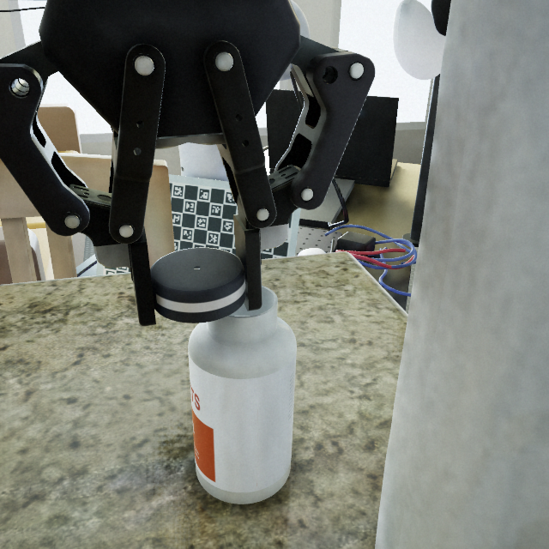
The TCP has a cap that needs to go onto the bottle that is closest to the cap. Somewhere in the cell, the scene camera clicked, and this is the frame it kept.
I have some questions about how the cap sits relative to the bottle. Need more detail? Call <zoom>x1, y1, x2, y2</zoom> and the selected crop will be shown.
<zoom>40, 190, 300, 450</zoom>
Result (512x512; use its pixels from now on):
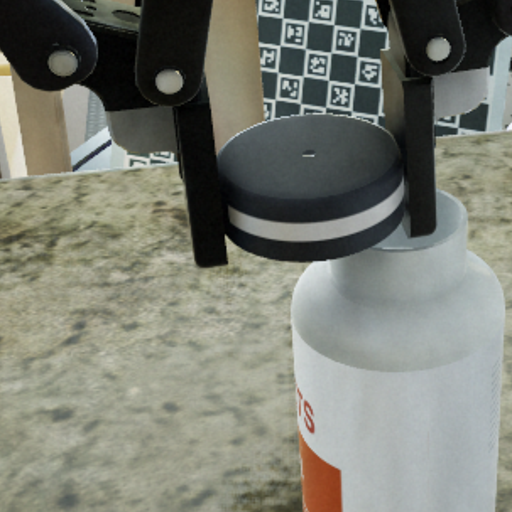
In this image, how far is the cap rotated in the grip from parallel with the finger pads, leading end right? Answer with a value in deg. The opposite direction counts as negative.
0
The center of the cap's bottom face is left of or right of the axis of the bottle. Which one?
left
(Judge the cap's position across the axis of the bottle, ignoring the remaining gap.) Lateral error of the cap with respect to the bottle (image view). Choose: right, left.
Left
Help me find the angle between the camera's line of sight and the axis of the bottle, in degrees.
60°
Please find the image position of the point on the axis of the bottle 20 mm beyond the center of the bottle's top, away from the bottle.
(397, 135)
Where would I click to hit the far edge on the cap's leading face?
(315, 166)
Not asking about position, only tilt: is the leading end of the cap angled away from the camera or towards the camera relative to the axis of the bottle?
away
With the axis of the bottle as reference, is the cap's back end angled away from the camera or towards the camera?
towards
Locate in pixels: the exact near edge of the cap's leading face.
(311, 263)
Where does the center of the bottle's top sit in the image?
(398, 215)
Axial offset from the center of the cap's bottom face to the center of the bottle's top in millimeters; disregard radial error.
5.5 mm
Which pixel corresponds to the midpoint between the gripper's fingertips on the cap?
(315, 233)
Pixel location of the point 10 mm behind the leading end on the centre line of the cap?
(310, 171)
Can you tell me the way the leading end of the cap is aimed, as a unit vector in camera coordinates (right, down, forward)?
[0.00, 0.87, 0.49]
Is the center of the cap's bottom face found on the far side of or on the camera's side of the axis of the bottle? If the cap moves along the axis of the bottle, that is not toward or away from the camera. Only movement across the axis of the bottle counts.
camera's side
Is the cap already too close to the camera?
Yes
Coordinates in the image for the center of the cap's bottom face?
(313, 211)
